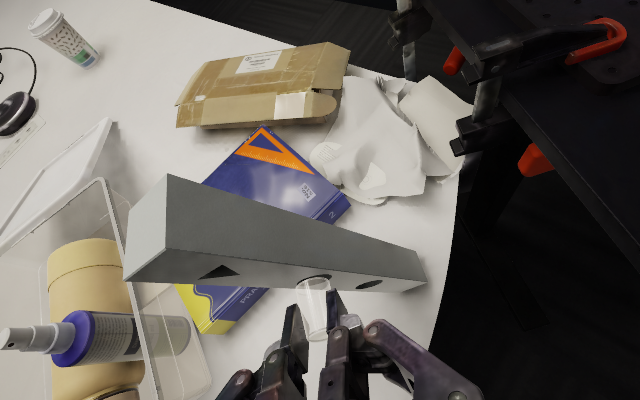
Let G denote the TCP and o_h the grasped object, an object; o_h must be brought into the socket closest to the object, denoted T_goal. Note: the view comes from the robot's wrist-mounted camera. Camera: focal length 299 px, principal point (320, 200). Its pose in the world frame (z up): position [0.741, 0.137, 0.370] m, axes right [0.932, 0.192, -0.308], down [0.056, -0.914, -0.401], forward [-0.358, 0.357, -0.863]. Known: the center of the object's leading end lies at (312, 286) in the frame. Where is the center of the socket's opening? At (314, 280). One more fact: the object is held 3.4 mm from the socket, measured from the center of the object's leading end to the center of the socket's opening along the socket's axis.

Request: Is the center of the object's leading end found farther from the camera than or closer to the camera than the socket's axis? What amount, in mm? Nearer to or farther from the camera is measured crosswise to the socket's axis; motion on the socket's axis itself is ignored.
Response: Can't tell exactly from this view: somewhere between 6.0 mm closer and 6.0 mm farther. I'd look again from closer, or from another side.

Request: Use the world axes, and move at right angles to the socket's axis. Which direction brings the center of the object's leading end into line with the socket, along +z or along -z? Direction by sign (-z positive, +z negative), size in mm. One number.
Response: 0.5

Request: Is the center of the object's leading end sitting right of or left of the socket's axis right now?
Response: Left

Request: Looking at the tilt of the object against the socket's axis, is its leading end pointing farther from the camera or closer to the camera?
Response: Farther

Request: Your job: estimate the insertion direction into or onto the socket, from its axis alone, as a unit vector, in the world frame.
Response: [-0.43, 0.91, 0.00]

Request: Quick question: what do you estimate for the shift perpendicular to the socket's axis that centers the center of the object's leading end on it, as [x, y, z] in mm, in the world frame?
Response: [1.9, 0.9, -0.5]

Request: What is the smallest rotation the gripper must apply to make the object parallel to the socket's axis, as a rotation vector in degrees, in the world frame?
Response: [11, 5, -5]

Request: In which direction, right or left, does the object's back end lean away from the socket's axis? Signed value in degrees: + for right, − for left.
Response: 1
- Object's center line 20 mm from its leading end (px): (318, 313)
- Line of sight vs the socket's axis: 76 degrees
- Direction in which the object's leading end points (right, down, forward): [-0.23, -0.72, 0.66]
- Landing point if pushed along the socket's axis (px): (311, 281)
